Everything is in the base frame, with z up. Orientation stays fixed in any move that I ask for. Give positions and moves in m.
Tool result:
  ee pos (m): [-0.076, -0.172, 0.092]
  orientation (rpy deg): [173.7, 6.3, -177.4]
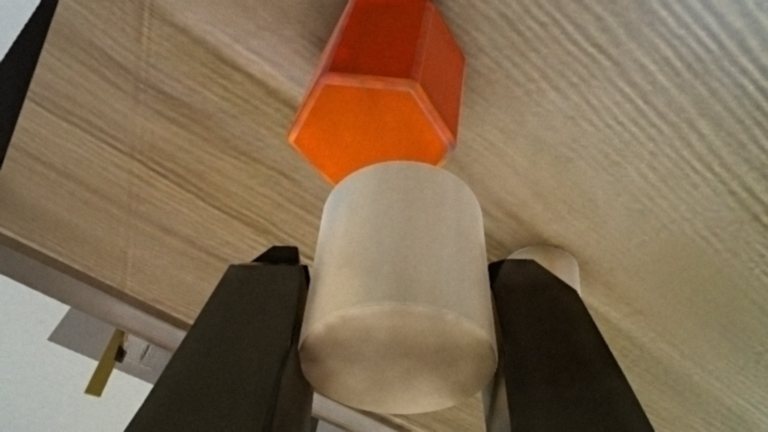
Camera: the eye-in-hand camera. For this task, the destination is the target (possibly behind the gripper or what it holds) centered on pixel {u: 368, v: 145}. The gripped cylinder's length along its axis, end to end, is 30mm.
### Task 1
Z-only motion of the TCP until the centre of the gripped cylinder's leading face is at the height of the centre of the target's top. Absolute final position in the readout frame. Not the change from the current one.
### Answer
[-0.076, -0.172, 0.056]
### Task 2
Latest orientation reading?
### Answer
[173.7, 6.3, -177.4]
